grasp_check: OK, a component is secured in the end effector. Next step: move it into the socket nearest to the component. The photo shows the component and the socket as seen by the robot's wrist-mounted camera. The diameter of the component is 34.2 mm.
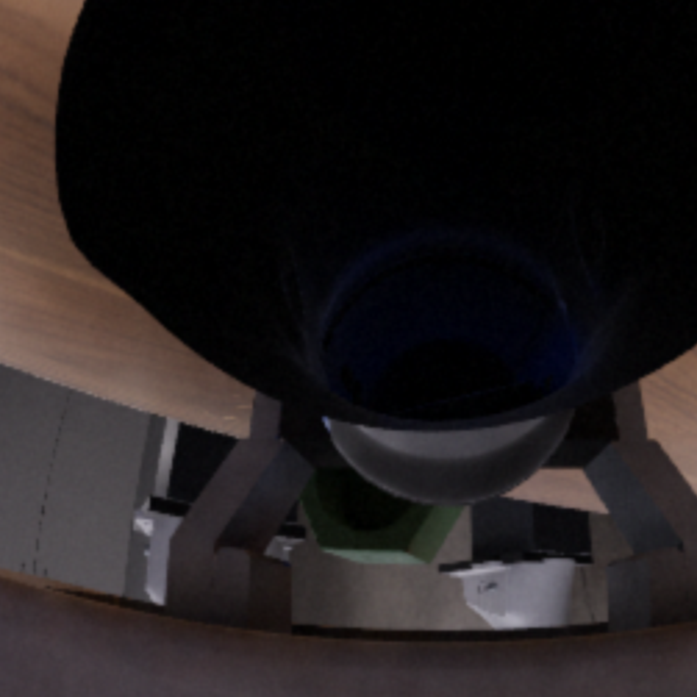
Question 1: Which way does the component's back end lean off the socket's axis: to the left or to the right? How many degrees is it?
10 deg right

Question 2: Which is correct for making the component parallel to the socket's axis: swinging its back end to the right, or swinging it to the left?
Left

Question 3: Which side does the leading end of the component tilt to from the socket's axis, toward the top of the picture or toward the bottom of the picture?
Up

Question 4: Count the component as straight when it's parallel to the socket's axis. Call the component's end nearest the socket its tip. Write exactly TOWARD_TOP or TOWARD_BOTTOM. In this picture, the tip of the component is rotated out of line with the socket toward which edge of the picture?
TOWARD_TOP

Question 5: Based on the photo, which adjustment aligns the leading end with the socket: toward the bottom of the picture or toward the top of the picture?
Up

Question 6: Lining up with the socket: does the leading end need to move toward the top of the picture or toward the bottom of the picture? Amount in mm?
3.7 mm up
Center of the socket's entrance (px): [366, 476]
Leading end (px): [448, 428]
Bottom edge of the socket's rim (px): [363, 531]
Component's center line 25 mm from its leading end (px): [448, 410]
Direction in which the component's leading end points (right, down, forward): [-0.05, 0.24, 0.97]
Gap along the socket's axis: 52.5 mm
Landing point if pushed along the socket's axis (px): [476, 484]
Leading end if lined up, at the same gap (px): [302, 419]
